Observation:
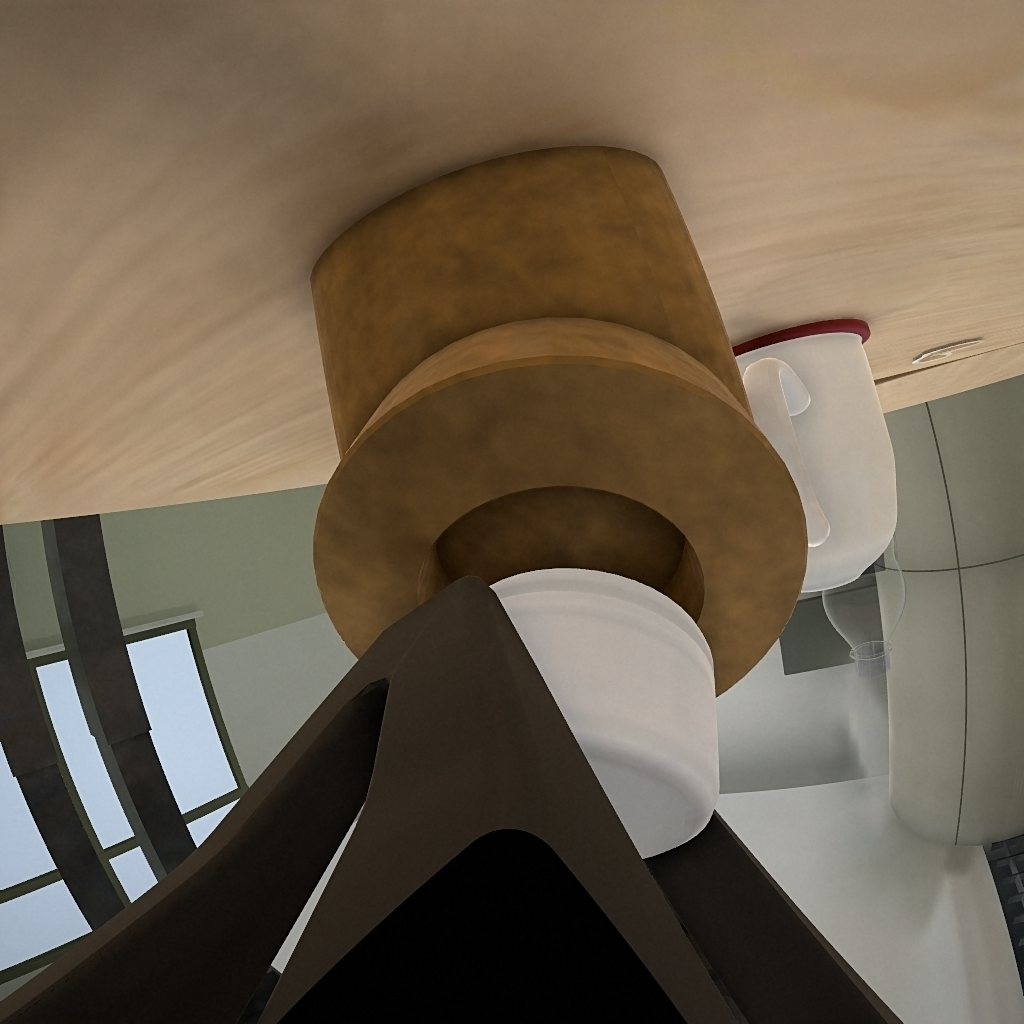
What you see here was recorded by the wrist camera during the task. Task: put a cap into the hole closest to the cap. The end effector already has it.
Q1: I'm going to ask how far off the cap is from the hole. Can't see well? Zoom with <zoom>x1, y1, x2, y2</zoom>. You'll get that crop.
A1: <zoom>240, 240, 850, 850</zoom>
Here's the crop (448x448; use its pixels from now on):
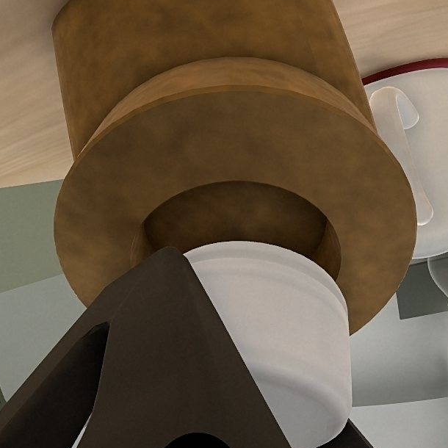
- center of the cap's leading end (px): (249, 306)
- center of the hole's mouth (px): (235, 272)
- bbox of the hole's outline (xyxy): [130, 180, 341, 335]
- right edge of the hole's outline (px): (340, 267)
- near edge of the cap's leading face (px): (249, 234)
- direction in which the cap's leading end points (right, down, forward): [0.21, -0.55, 0.81]
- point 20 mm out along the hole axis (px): (235, 380)
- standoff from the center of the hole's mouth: 2.3 mm
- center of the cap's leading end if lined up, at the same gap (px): (235, 282)
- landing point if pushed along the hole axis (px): (249, 296)
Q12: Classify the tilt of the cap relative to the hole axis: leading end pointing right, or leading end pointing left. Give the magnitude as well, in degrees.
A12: right, 9°
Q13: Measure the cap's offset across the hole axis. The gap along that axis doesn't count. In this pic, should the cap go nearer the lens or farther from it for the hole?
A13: Nearer
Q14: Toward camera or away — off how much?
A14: 6.0 mm away from the camera.
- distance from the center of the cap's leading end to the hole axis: 6.3 mm
